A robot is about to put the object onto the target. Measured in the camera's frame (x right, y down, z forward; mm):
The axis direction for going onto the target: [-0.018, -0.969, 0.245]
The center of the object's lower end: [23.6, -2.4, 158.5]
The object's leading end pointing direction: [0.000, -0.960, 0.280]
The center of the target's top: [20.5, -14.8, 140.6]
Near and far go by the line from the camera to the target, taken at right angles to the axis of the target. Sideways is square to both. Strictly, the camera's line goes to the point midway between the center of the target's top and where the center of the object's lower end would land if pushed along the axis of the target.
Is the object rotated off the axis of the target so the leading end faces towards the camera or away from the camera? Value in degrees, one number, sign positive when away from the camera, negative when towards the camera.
2

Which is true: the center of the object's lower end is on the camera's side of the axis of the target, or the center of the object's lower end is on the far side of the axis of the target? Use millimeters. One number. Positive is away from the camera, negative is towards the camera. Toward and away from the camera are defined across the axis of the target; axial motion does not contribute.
20.7

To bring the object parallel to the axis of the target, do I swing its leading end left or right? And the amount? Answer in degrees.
Left, 1°
